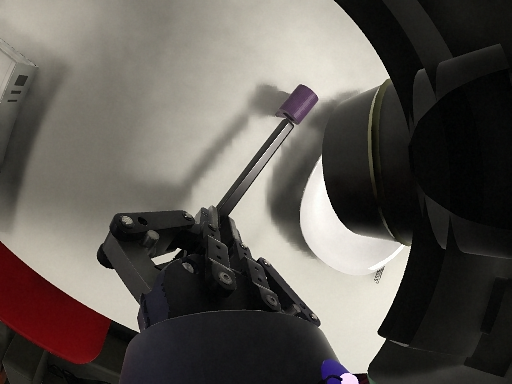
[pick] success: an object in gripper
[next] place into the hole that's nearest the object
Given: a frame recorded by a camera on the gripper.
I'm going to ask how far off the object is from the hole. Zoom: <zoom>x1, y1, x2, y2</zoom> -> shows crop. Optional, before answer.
<zoom>250, 90, 350, 190</zoom>
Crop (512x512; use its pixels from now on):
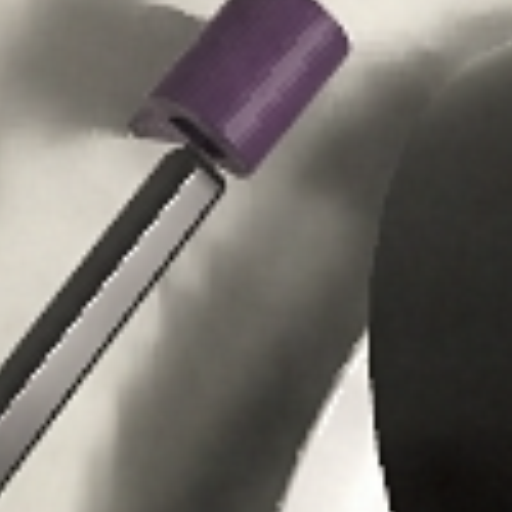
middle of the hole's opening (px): (197, 137)

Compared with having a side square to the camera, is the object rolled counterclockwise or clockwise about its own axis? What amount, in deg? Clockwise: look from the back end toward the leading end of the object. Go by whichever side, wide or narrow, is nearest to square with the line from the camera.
Unclear from this view: somewhere between 48.0 degrees clockwise and 8.0 degrees clockwise. A closer look or another angle would help.
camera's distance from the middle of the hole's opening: 20.1 cm

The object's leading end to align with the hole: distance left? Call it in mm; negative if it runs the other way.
3.3
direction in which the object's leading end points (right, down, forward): [0.61, -0.79, -0.06]
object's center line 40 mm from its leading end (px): (55, 352)
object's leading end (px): (205, 159)
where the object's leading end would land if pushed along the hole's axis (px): (220, 141)
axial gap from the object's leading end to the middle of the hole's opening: 4.1 mm

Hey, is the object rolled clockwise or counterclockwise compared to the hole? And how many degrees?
Unclear from this view: somewhere between 46.0 degrees clockwise and 5.0 degrees clockwise. A closer look or another angle would help.

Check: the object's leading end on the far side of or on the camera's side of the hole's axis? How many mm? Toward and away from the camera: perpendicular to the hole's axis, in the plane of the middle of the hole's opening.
Hard to tell from this view: somewhere between 15.0 mm to the camera's side and 1.0 mm to the far side. I'd look again from closer, or from another side.
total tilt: 3.5 degrees
